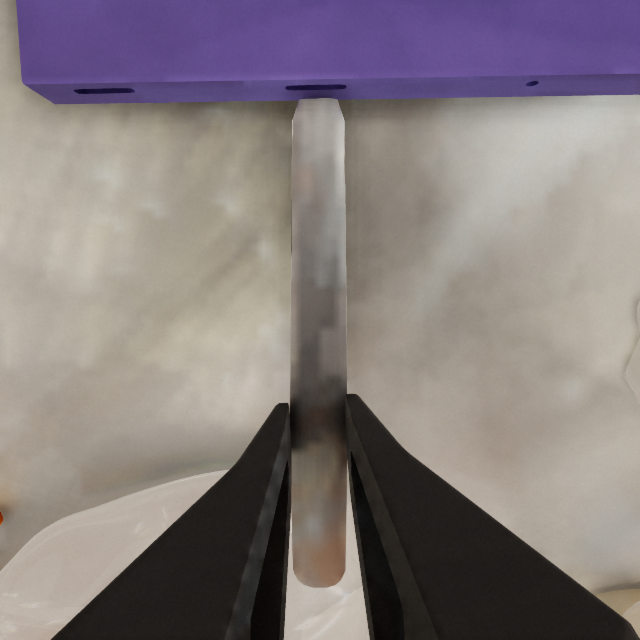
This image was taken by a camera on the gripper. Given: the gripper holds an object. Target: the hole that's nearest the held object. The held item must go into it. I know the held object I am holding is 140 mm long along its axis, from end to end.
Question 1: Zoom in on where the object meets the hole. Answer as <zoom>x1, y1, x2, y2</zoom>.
<zoom>210, 40, 490, 320</zoom>
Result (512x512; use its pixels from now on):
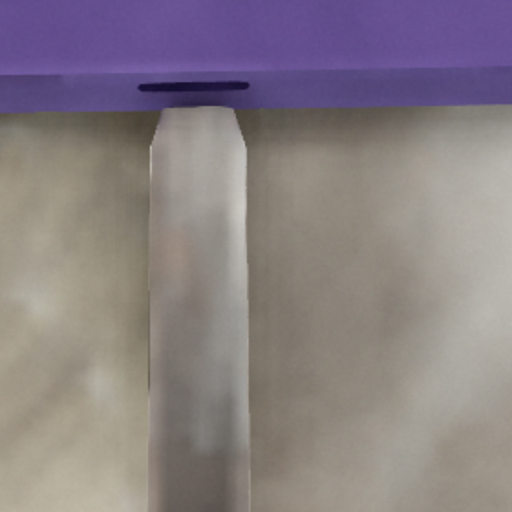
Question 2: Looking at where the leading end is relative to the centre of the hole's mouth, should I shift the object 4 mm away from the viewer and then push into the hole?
No. That move goes the wrong way. Swing the object's back end 15° toward the viewer, pivoting on its leading end. Move the object 4 mm toward the viewer. Then slide it straight in.
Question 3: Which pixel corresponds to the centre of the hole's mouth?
[193, 86]
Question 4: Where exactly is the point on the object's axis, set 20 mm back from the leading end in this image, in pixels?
[198, 289]
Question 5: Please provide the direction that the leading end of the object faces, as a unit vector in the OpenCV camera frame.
[0.00, -0.94, -0.35]
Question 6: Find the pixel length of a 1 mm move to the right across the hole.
9.2
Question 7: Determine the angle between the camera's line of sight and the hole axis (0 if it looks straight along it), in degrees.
67°
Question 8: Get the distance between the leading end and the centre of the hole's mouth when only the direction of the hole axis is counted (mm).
1 mm
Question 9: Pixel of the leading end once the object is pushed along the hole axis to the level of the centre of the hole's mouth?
[197, 101]
